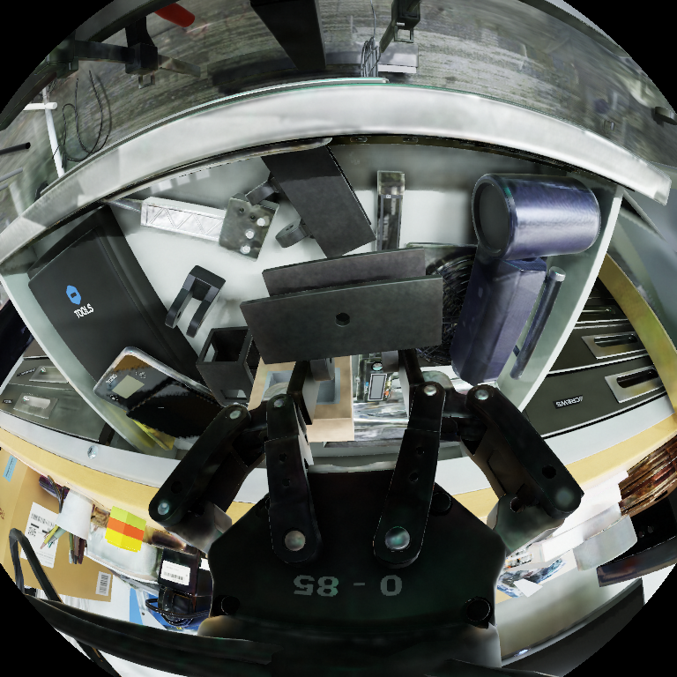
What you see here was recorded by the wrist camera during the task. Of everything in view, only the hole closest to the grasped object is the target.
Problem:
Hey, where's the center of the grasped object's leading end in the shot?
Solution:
[358, 370]
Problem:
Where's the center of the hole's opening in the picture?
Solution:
[300, 386]
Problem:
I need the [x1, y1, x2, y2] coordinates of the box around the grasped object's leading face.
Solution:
[319, 360, 398, 382]
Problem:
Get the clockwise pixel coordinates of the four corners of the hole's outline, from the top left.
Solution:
[271, 373], [335, 369], [334, 401], [265, 404]
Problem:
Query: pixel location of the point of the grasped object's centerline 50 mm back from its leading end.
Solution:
[341, 285]
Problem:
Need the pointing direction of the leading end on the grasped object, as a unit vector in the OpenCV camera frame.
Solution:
[0.18, 0.77, 0.61]
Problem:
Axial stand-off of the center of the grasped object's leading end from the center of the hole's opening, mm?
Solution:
28.2 mm
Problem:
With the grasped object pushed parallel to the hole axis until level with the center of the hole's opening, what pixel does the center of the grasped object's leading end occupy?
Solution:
[360, 401]
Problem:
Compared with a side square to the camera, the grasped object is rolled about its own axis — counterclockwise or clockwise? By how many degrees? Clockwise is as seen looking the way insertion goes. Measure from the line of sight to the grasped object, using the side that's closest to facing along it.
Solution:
Clockwise, 7°
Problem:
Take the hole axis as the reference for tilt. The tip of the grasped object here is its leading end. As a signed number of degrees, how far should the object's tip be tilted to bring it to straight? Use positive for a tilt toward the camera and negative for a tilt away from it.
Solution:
-5°
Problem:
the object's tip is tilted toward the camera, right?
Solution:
yes
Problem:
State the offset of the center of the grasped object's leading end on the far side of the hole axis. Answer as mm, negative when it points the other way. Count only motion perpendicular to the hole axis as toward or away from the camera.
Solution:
-20.3
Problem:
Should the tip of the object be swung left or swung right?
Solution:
It should be swung left.
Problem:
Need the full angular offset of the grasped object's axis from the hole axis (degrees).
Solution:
6°
